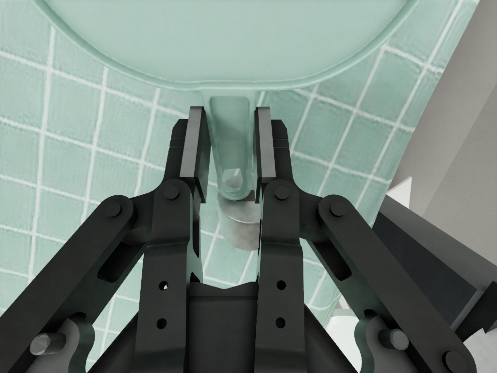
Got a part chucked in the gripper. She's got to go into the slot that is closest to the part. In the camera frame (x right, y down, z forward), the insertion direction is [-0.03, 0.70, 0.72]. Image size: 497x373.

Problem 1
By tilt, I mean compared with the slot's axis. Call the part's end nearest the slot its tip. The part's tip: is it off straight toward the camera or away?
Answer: Away, by 9°.

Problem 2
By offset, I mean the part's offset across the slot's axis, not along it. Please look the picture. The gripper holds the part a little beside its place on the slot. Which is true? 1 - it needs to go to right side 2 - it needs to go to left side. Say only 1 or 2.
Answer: 1

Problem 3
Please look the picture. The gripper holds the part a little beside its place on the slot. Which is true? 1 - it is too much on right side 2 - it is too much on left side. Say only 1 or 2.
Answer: 2

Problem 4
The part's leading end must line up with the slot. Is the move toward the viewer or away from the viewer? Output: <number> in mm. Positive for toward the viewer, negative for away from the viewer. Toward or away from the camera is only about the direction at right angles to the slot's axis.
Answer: -1.0
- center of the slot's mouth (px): x=251, y=195
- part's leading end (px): x=235, y=195
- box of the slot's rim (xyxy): [234, 189, 268, 201]
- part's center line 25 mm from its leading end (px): x=233, y=171
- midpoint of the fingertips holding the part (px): x=231, y=132
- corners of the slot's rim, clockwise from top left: x=234, y=190, x=267, y=189, x=268, y=201, x=234, y=201
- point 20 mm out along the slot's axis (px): x=252, y=172

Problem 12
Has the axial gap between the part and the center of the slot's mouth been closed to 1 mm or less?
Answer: yes
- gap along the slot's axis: 0.5 mm
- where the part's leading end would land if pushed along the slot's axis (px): x=235, y=196
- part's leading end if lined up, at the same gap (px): x=251, y=194
